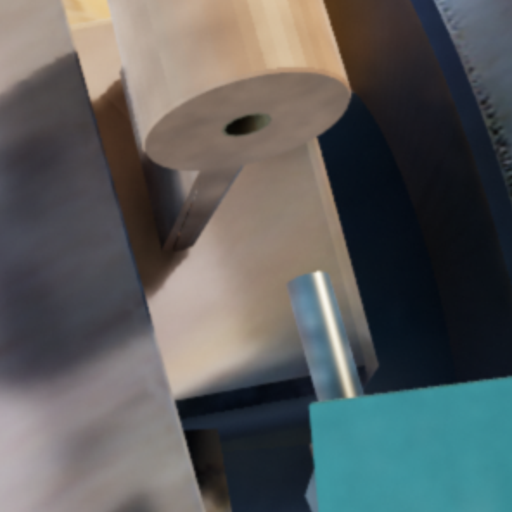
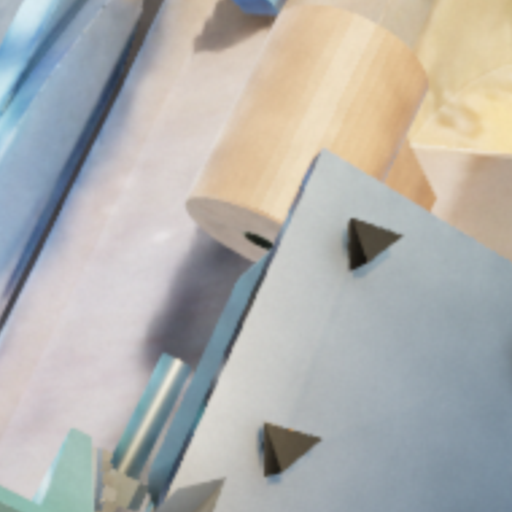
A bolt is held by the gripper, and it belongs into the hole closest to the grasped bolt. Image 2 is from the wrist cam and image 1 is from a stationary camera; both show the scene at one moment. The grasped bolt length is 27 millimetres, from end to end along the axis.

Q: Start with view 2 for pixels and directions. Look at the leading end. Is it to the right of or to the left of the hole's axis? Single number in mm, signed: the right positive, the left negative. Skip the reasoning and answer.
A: -3.9

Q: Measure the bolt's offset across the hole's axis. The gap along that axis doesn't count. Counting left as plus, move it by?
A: -3.9 mm

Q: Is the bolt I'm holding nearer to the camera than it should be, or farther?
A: It's nearer than it should be.

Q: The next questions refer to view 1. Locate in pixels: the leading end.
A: (307, 279)

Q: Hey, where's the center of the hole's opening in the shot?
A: (246, 125)

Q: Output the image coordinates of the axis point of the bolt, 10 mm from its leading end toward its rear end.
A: (326, 348)

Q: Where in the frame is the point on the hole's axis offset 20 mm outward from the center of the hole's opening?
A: (280, 247)

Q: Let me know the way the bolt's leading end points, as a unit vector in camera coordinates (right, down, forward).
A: [-0.19, -0.92, 0.34]

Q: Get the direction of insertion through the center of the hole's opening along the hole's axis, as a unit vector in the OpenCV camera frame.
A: [-0.19, -0.92, 0.35]

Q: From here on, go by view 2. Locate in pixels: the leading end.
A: (177, 361)

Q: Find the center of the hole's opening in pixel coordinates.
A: (260, 241)

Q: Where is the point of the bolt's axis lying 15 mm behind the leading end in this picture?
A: (139, 437)

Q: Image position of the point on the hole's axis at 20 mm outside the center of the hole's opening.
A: (213, 337)

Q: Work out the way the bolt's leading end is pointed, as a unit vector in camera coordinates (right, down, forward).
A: [0.44, -0.90, 0.09]

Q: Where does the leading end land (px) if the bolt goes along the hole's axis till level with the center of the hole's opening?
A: (244, 225)

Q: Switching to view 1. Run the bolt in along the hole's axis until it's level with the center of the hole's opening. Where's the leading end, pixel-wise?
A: (258, 104)
